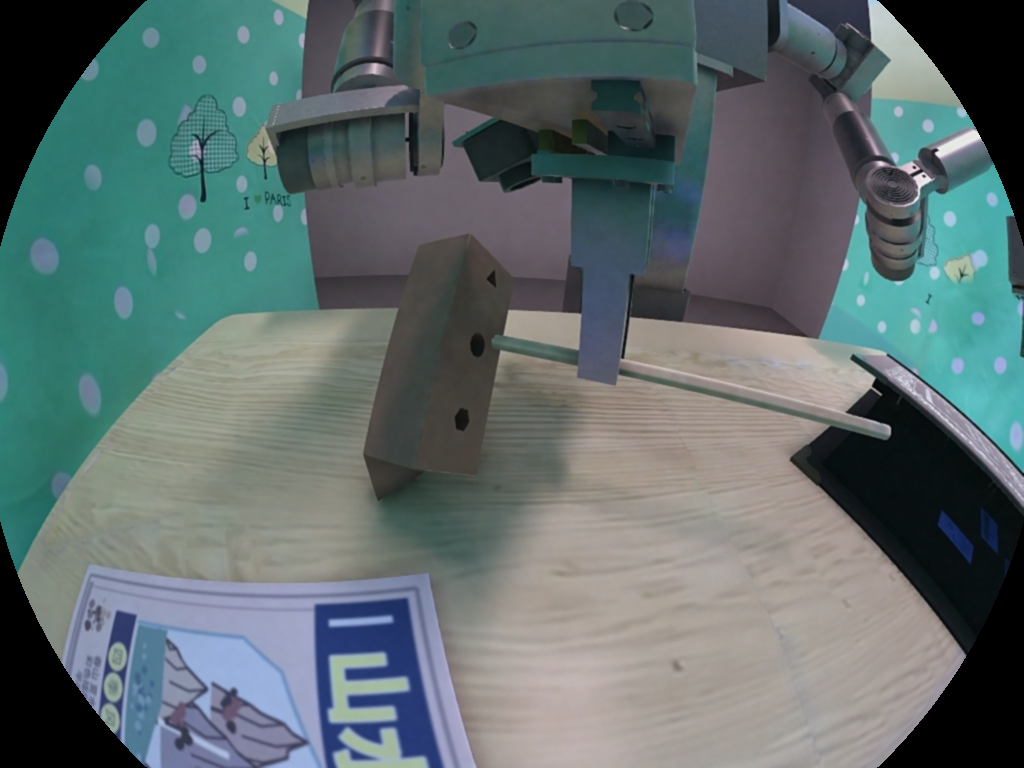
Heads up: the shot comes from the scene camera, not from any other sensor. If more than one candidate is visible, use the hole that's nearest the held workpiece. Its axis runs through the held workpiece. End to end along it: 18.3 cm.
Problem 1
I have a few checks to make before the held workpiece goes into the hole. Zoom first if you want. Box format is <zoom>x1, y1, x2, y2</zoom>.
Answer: <zoom>440, 280, 560, 400</zoom>
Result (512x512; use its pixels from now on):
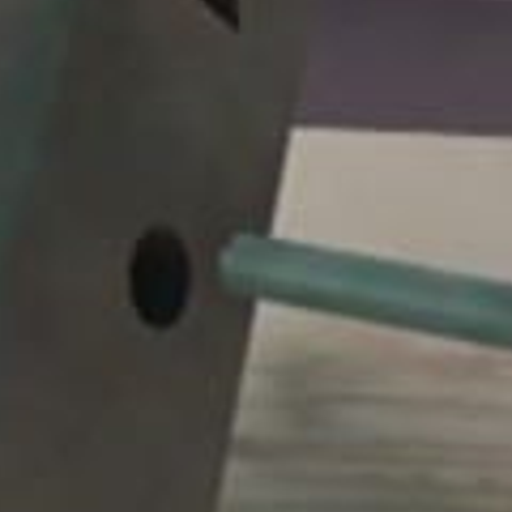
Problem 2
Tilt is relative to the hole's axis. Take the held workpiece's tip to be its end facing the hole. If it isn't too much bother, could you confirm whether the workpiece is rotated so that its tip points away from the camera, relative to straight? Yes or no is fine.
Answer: No
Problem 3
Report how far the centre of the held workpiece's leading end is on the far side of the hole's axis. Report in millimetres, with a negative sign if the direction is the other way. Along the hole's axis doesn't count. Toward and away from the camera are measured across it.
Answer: 1.2
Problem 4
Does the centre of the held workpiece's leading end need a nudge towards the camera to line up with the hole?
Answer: yes
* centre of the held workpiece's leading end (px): (230, 262)
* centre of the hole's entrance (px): (160, 277)
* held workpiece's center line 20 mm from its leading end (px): (414, 297)
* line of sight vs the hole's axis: 55 degrees
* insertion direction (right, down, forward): [-0.87, -0.06, 0.49]
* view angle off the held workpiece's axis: 66 degrees
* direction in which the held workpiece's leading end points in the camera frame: [-0.91, -0.21, 0.34]
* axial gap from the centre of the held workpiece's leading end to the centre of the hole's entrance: 7.8 mm
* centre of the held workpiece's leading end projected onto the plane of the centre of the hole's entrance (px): (167, 262)
